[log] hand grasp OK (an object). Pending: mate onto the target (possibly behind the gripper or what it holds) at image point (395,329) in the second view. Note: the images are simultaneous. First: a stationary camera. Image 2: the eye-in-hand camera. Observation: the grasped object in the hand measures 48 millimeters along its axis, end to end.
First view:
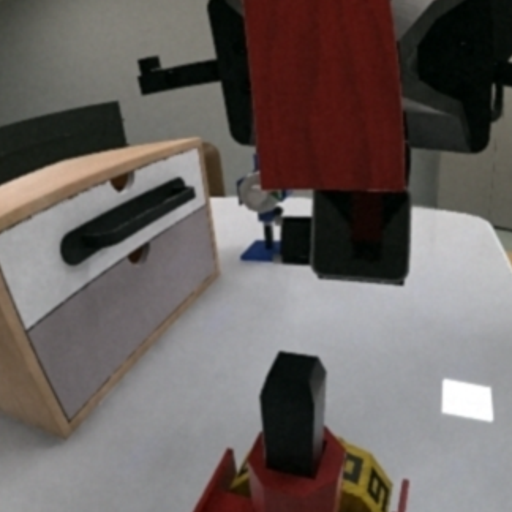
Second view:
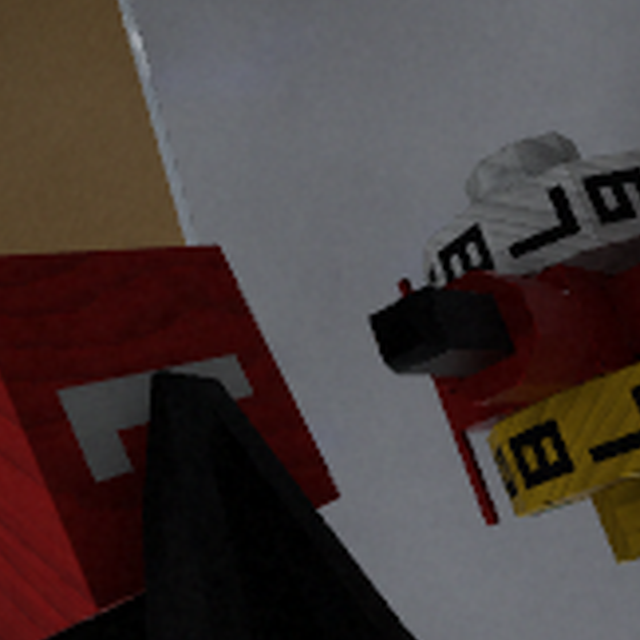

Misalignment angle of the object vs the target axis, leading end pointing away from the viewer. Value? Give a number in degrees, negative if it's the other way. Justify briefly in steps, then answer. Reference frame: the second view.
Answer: Leading end at (233, 394)
30 mm back along its center line: (89, 431)
If it were straight, that would be at (71, 397)
The difference has a component of 15.9 px toward the viewer
At about 5.17 px/mm, that's 15.9 / 5.17 = 3.1 mm
Its back end leans asin(3.1 / 30) = 6° that way, so its leading end points away from the viewer
Answer: 6

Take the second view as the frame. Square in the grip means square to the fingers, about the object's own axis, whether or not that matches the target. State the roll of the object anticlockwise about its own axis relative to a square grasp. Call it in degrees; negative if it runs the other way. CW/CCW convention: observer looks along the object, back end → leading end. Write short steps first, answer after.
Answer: Across its leading end, its midline runs from (176, 275) to (292, 521)
Square in the fingers, that would run from (176, 275) to (293, 521)
So it's rolled about 0°
Answer: 0

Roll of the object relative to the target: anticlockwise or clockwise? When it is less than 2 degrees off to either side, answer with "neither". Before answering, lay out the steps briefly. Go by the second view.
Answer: Across its leading end, its midline runs from (176, 275) to (292, 521)
Matched to the target, that would run from (190, 267) to (277, 527)
So it's rolled about 8° anticlockwise
Answer: Anticlockwise

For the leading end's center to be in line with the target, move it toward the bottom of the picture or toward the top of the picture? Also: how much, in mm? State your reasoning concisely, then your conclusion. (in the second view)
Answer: Leading end at (233, 394), target at (395, 329)
Gap along the axis ≈ 35.8 mm
Pushed straight on, it lands at (371, 392)
Its miss has a component of 63.7 px toward the bottom of the picture
Scale that way ≈ 5.85 px/mm
Offset = 63.7 / 5.85 = 10.9 mm
Answer: 10.9 mm up

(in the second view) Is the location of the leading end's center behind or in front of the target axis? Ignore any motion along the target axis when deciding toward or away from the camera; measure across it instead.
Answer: Behind

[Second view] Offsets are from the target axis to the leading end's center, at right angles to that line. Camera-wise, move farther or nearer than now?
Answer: Nearer

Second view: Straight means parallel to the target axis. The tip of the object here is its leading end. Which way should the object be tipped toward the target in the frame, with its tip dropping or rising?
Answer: dropping

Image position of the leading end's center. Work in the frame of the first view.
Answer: (343, 183)

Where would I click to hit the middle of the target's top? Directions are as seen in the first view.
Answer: (292, 365)

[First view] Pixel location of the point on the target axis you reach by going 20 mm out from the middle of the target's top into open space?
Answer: (289, 277)

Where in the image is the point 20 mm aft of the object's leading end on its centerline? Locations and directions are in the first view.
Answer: (336, 74)

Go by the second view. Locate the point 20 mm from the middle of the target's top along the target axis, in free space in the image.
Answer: (325, 324)

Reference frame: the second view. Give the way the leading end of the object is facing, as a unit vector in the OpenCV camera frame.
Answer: [0.60, -0.08, 0.80]

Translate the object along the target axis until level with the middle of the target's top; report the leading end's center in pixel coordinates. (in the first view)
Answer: (340, 348)
